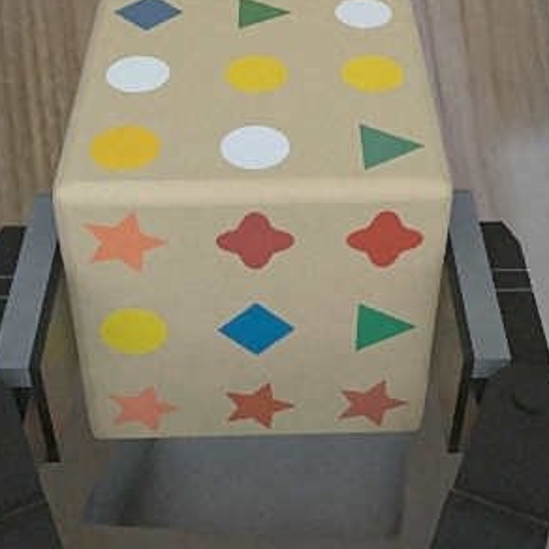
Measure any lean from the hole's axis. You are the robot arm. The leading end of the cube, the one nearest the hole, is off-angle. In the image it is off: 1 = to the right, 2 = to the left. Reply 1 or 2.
2

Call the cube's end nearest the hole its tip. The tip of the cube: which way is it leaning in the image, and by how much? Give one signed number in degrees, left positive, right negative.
2°

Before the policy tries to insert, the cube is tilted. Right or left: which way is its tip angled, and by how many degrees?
Left, 2 degrees

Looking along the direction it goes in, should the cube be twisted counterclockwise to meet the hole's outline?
No.

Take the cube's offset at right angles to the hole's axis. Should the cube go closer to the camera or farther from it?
Farther

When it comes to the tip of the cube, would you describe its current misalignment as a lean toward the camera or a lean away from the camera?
Away
